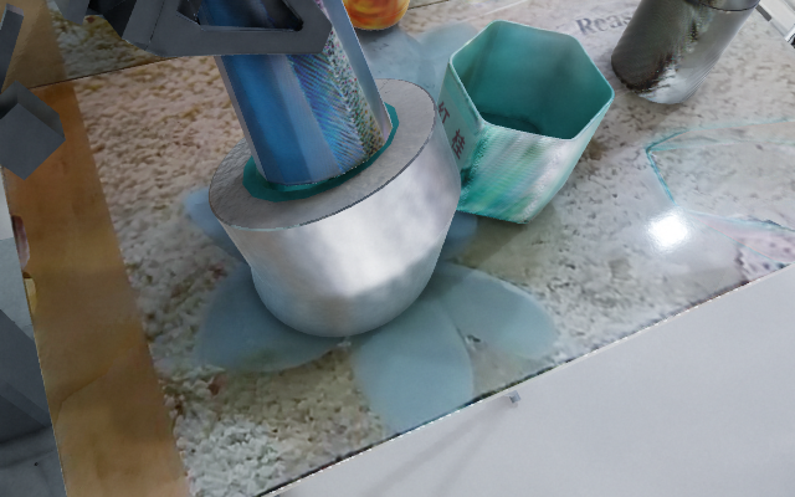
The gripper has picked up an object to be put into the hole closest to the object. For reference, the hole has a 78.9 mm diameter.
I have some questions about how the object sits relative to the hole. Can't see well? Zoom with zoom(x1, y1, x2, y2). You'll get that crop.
zoom(170, 0, 480, 310)
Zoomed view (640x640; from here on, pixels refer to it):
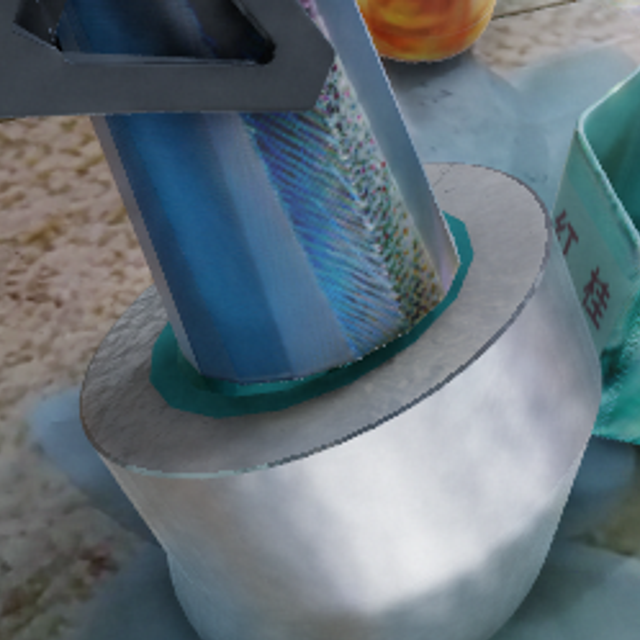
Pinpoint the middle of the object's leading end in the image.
(320, 299)
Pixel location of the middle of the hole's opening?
(308, 301)
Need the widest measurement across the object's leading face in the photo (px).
294 px
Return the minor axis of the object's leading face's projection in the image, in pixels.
134 px
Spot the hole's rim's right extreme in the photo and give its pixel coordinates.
(438, 237)
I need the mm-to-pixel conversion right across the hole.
3.6
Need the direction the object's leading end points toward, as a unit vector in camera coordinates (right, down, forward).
[0.27, 0.74, 0.61]
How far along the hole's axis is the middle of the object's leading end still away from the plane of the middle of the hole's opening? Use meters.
0.004 m
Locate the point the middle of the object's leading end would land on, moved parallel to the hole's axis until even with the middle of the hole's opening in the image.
(327, 311)
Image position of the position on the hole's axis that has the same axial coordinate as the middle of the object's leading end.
(301, 289)
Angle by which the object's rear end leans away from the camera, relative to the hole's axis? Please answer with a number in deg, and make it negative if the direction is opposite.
1
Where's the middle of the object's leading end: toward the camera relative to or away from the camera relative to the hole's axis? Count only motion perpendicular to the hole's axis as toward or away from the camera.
Toward
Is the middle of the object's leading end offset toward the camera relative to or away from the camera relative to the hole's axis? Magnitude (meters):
Toward, 0.010 m
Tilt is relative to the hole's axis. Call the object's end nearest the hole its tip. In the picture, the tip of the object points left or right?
left
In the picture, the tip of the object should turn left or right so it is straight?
right
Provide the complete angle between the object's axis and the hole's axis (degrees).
4°
